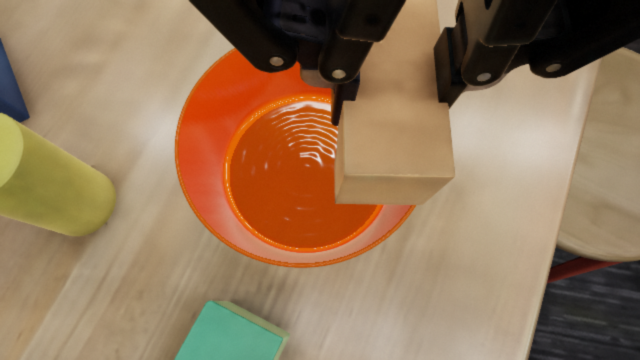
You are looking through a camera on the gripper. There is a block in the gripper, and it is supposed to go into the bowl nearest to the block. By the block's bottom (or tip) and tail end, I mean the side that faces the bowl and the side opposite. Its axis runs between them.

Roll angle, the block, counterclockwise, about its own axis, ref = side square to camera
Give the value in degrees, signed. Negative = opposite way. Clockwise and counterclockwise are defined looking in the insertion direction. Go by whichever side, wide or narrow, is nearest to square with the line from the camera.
22
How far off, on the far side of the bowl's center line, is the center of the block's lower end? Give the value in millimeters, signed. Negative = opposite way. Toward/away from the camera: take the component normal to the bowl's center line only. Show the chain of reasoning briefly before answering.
Bottom at (375,123), bowl at (303,136)
Gap along the axis ≈ 5.8 mm
Pushed straight in, it lands at (373,129)
Its miss has a component of 12.2 px away from the camera
Scale that way ≈ 1.97 px/mm
Offset = 12.2 / 1.97 = 6.2 mm
=> 6.2
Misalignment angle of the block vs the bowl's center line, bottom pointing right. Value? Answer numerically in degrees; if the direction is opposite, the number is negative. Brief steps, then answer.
Bottom at (375,123)
30 mm back along its center line: (389,89)
If it were straight, that would be at (384,88)
The difference has a component of 4.5 px right
At about 2.64 px/mm, that's 4.5 / 2.64 = 1.7 mm
Its tail end leans asin(1.7 / 30) = 3° that way, so its bottom points left
=> -3
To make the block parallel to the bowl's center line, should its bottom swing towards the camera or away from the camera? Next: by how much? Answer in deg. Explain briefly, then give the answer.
If it were straight, the block would be seen about 27° from end-on
It's seen about 27° from end-on
Its tail end leans 27 - 27 = 0°
=> 0 degrees
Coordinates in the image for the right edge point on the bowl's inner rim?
(430,145)
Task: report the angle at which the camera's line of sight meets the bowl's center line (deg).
24 degrees
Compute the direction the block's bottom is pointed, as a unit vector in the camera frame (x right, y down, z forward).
[-0.04, 0.30, 0.95]
